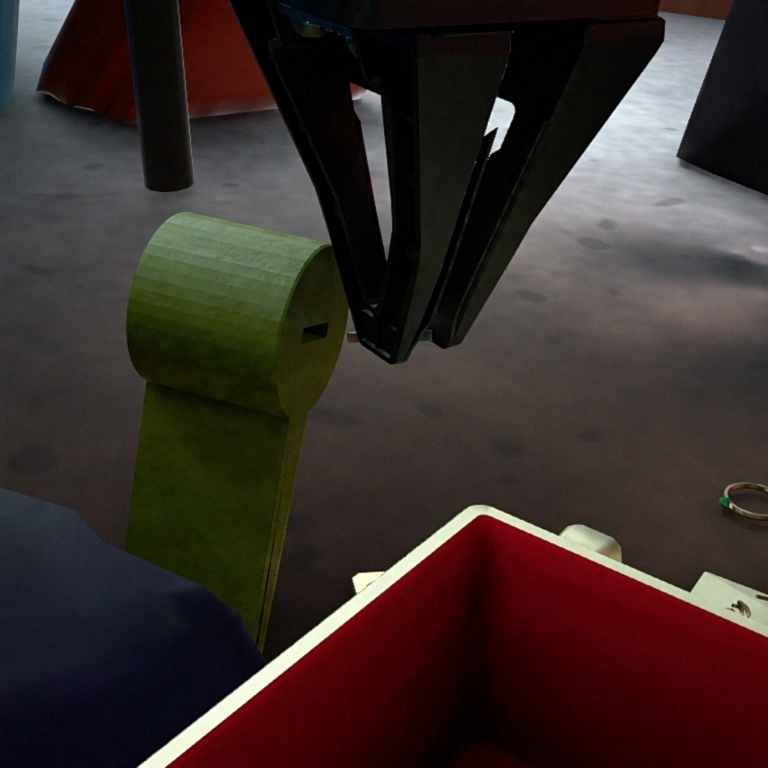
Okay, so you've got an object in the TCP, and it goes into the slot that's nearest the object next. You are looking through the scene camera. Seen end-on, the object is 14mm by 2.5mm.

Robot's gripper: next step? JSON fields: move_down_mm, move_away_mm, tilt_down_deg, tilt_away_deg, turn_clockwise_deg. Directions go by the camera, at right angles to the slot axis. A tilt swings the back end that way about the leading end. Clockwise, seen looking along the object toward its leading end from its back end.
{"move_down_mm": 1.0, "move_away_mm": -1.8, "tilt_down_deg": 14, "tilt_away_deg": 4, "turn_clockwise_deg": 6}
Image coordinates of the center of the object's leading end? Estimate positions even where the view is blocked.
(348, 336)
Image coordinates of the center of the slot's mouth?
(315, 332)
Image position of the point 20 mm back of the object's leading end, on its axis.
(434, 334)
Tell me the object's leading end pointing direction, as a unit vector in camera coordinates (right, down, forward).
[-0.93, 0.01, 0.36]
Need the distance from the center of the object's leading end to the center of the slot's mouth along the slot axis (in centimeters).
0.72 cm
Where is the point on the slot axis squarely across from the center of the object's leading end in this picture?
(345, 339)
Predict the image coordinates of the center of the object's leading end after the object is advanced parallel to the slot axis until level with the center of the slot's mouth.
(319, 329)
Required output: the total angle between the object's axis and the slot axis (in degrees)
15 deg
